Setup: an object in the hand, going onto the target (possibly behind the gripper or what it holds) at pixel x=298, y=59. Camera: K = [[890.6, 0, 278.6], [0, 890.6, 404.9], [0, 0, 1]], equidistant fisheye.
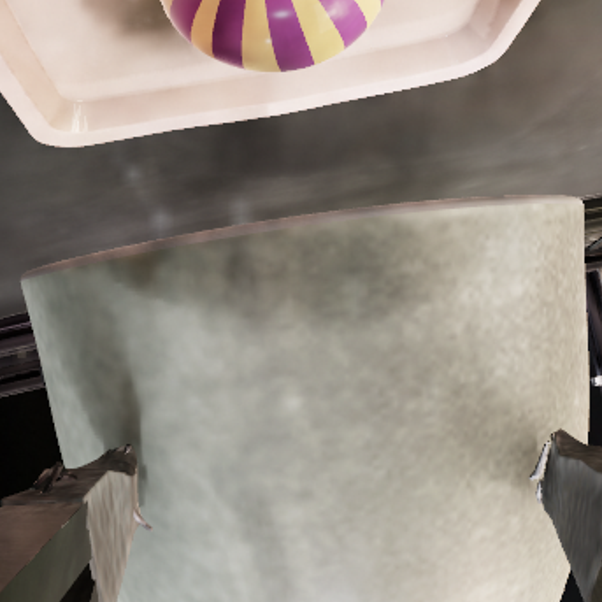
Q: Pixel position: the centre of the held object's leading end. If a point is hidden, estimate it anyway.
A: (303, 230)
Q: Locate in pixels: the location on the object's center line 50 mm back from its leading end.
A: (331, 449)
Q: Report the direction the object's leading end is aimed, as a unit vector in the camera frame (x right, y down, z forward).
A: [-0.13, -0.98, -0.14]
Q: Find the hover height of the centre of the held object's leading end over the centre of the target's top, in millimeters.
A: 40 mm
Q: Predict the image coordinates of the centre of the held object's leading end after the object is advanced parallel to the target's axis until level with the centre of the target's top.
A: (266, 71)
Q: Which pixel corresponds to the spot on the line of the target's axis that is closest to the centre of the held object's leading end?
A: (338, 219)
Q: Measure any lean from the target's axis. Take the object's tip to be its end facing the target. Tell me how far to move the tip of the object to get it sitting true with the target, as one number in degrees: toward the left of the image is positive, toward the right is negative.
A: 5.6°
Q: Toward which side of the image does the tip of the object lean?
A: Right
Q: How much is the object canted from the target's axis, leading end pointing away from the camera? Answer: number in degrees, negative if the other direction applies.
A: -11.8
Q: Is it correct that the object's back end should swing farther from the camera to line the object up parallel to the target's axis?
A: No
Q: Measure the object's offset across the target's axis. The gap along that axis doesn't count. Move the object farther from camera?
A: No
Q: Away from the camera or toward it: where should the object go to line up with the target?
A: Toward it
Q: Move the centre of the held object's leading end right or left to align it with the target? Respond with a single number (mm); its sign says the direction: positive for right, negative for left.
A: +8
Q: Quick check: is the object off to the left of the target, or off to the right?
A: It's off to the left.
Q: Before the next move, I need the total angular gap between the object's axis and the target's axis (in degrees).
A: 13.0 degrees
